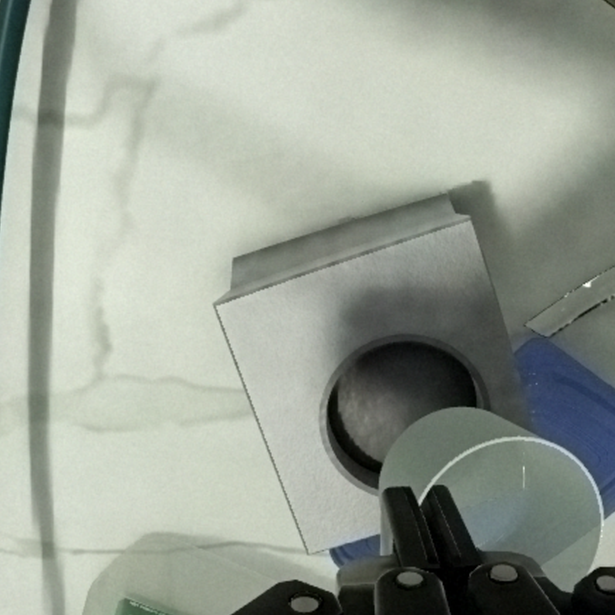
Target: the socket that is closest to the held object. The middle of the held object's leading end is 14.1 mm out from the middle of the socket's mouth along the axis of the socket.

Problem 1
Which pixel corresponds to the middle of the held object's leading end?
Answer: [455, 484]
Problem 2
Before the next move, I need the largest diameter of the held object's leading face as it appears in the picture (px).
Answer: 157
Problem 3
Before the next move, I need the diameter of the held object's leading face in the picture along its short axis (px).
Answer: 144
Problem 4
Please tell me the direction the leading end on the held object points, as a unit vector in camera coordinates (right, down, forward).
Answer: [-0.05, -0.15, 0.99]
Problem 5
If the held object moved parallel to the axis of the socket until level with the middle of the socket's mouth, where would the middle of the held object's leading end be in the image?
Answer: [449, 467]
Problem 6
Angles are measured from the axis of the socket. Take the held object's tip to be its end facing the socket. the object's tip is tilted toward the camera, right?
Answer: no
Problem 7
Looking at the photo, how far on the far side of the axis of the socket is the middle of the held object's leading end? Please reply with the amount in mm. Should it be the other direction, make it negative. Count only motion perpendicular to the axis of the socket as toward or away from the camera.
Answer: 18
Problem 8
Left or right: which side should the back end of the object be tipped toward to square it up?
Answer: Left
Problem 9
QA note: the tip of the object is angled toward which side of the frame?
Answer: Left
